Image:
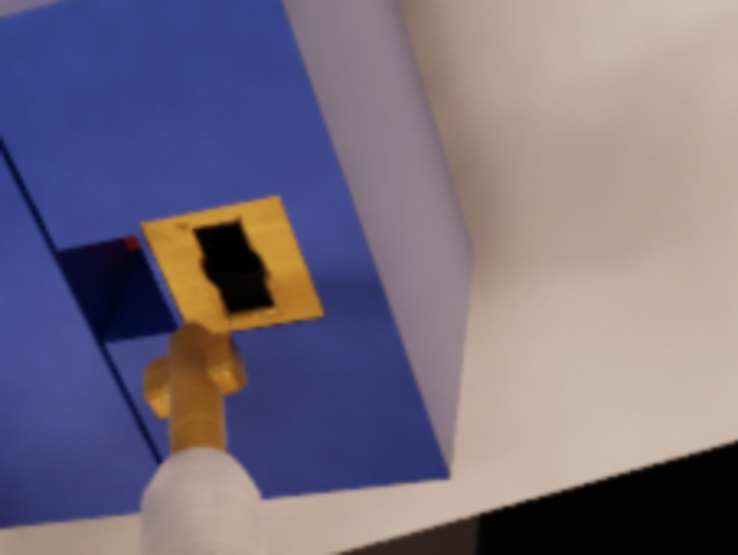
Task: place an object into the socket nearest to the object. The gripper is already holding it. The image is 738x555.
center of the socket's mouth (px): (233, 270)
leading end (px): (192, 330)
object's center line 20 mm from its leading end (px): (198, 445)
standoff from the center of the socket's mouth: 10 mm
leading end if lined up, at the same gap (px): (216, 320)
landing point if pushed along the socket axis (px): (209, 281)

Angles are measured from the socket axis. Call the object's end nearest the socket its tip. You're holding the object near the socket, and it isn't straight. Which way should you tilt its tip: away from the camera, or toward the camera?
toward

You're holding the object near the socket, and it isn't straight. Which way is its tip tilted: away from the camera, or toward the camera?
away

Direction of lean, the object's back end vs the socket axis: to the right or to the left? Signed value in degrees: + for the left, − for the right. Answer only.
-13

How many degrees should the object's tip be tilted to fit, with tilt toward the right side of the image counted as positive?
13°

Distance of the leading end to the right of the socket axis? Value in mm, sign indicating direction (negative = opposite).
-2

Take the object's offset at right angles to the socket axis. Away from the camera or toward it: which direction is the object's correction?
Toward the camera.

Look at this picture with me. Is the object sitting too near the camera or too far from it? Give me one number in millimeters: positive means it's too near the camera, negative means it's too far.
-3 mm
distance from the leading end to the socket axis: 4 mm
